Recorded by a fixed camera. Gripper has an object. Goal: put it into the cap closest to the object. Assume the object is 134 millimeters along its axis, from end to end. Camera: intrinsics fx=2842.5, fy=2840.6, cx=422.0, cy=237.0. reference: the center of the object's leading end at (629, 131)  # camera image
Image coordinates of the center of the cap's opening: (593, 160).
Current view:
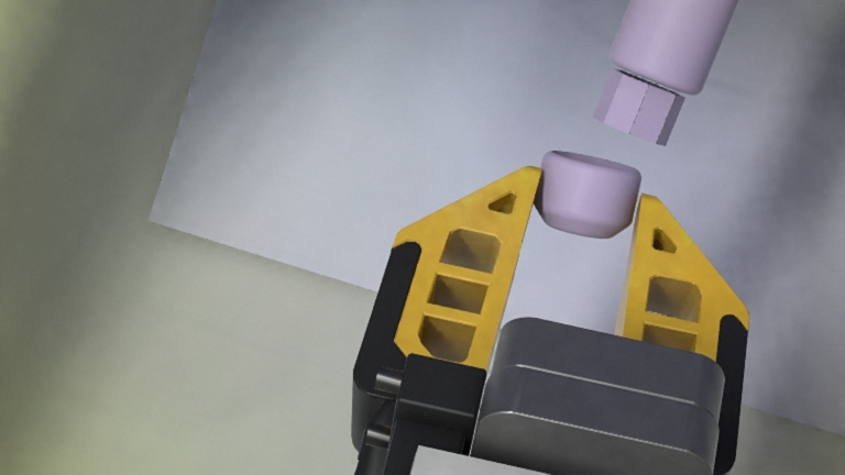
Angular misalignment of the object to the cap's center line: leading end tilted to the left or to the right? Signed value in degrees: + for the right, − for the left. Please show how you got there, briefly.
Leading end at (629, 131)
20 mm back along its center line: (664, 45)
If it were straight, that would be at (649, 40)
The difference has a component of 15.7 px to the right
At about 4.67 px/mm, that's 15.7 / 4.67 = 3.4 mm
Its rear end leans asin(3.4 / 20) = 10° that way, so its leading end points to the left
Answer: -10

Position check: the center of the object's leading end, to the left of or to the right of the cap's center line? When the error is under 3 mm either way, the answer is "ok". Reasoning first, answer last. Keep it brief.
Leading end at (629, 131), cap at (593, 160)
Gap along the axis ≈ 7.0 mm
Pushed straight in, it lands at (621, 163)
Its miss has a component of 28.1 px to the right
Scale that way ≈ 4.68 px/mm
Offset = 28.1 / 4.68 = 6.0 mm
Answer: Right

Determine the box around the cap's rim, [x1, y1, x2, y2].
[551, 150, 635, 170]

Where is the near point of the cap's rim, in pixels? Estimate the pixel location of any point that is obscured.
(592, 164)

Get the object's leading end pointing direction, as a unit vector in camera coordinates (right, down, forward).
[-0.37, 0.92, 0.12]

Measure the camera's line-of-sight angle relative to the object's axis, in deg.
86

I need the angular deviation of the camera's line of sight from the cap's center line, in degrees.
85
